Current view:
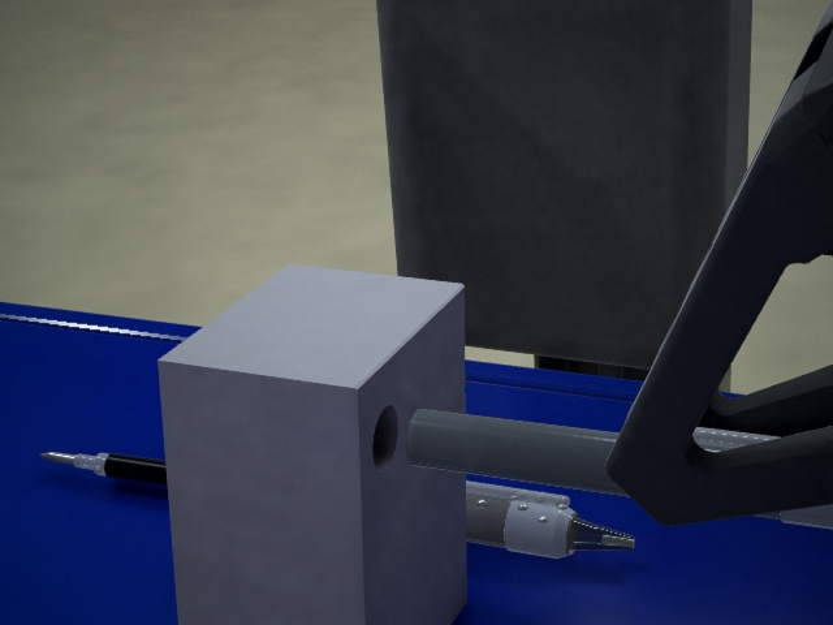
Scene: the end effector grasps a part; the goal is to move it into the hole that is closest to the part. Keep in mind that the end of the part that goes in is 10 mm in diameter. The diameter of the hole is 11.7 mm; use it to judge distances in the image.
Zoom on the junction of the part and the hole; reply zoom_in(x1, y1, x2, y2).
zoom_in(290, 280, 630, 620)
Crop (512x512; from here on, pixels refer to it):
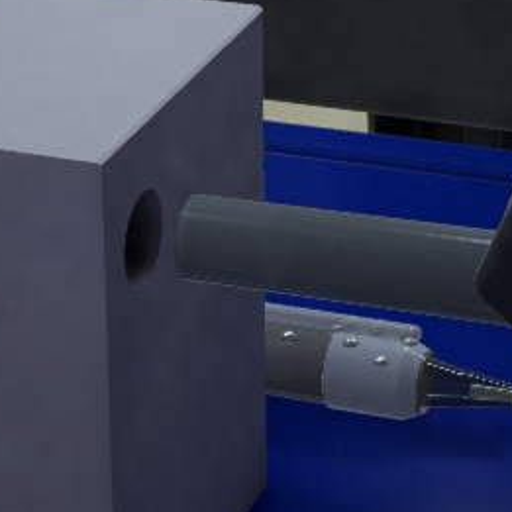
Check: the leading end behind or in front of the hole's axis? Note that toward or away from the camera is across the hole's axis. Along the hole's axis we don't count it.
In front
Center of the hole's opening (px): [143, 238]
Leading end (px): [189, 236]
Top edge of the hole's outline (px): [151, 188]
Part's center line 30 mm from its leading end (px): [442, 270]
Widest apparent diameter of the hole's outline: 101 px
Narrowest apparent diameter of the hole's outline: 35 px
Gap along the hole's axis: 6.0 mm
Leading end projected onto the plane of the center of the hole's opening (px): [141, 229]
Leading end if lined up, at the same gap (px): [192, 245]
